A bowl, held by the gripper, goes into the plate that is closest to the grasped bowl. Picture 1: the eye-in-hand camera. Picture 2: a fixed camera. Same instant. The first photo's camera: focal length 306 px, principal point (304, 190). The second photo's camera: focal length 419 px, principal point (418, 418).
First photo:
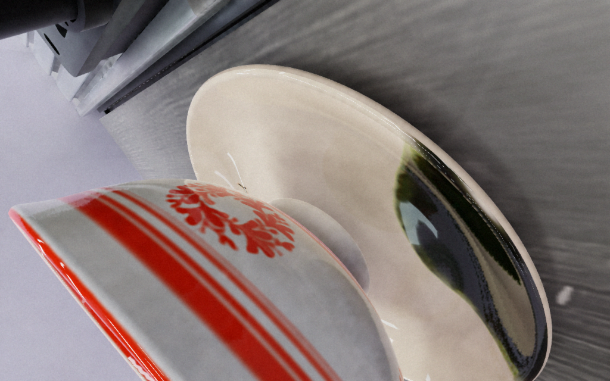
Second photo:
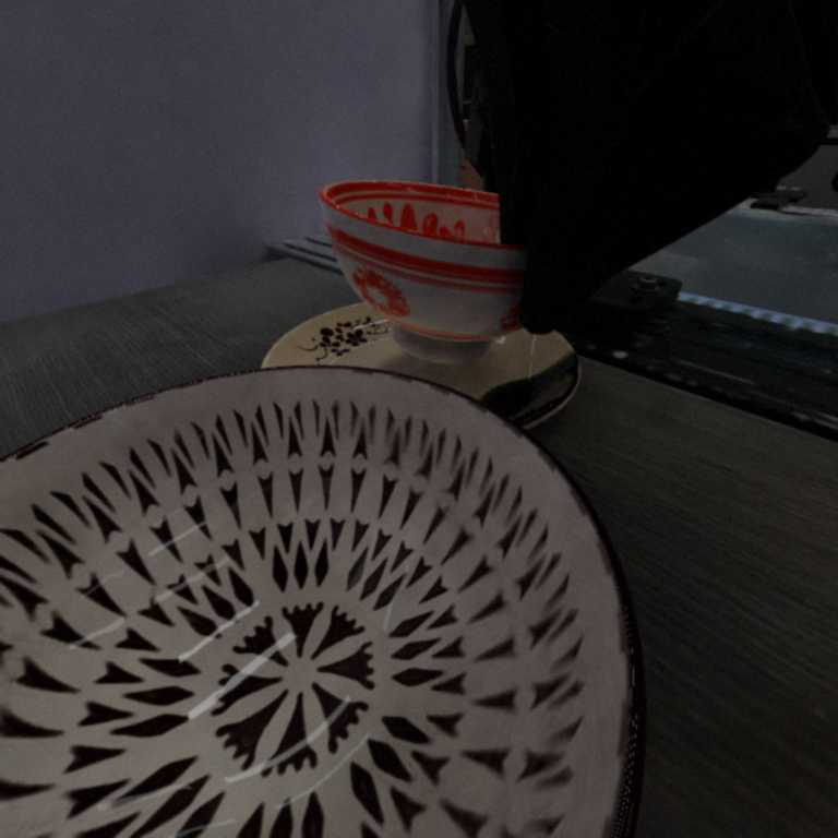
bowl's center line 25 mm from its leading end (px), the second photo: (449, 291)
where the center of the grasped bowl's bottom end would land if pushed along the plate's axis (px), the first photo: (318, 244)
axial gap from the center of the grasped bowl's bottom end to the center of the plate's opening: 4 mm
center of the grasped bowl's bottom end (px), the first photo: (311, 252)
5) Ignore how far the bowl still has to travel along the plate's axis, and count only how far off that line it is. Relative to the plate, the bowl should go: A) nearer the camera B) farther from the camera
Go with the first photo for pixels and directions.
B
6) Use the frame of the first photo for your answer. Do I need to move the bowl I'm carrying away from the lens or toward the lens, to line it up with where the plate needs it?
I need to move it away from the lens.
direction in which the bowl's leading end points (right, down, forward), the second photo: [-0.12, 0.80, 0.59]
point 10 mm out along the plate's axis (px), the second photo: (418, 331)
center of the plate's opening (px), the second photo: (418, 350)
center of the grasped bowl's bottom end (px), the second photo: (441, 341)
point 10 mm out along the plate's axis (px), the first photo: (298, 274)
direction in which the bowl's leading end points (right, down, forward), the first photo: [0.58, -0.51, 0.64]
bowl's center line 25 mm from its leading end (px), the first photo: (266, 301)
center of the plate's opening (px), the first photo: (314, 256)
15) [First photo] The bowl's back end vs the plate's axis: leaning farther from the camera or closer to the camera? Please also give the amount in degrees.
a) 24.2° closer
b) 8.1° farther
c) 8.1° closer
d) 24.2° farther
c
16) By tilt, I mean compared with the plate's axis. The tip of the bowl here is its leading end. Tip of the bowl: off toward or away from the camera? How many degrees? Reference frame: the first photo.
Away, 8.1°
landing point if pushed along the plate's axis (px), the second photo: (441, 349)
